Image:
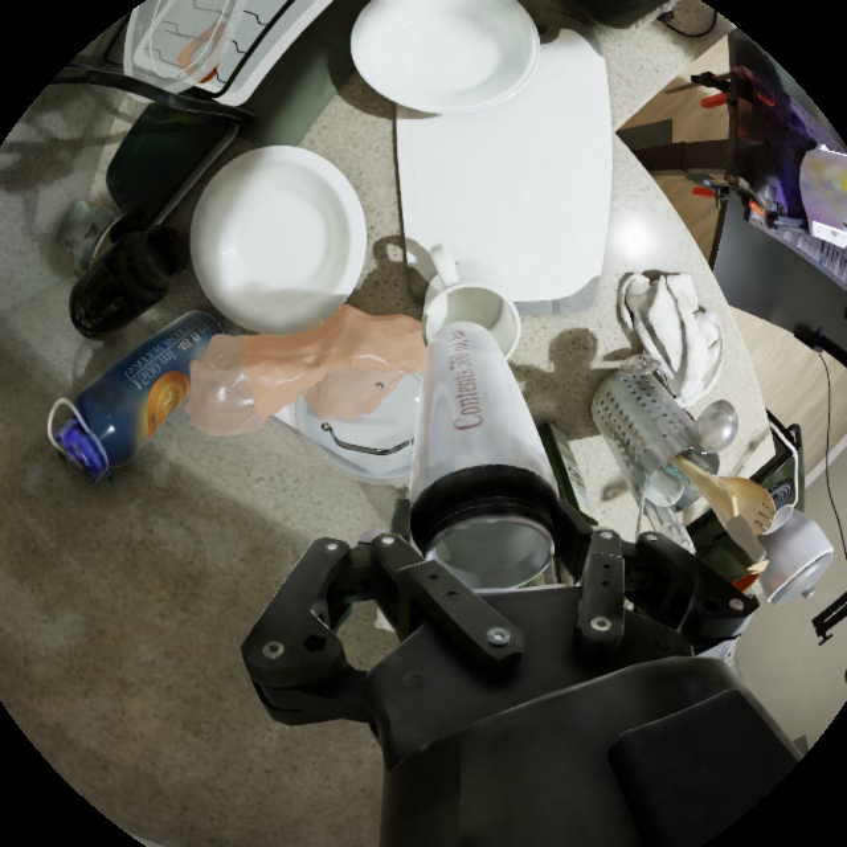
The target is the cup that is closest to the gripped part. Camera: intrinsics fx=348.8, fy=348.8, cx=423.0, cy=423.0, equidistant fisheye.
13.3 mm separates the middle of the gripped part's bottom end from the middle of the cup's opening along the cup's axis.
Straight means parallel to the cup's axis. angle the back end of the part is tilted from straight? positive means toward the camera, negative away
+4°
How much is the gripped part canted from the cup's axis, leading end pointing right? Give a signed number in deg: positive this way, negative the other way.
-1
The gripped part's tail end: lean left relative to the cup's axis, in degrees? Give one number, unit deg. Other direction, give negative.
-1
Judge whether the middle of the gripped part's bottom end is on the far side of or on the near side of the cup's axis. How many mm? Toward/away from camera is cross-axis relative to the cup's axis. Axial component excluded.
Far side, 19.6 mm
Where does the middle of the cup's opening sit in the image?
(471, 330)
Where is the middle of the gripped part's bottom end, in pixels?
(462, 357)
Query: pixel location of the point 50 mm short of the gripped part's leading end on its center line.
(466, 380)
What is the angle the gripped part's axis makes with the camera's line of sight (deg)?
22°
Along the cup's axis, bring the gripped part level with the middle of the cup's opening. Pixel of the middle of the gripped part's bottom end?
(461, 351)
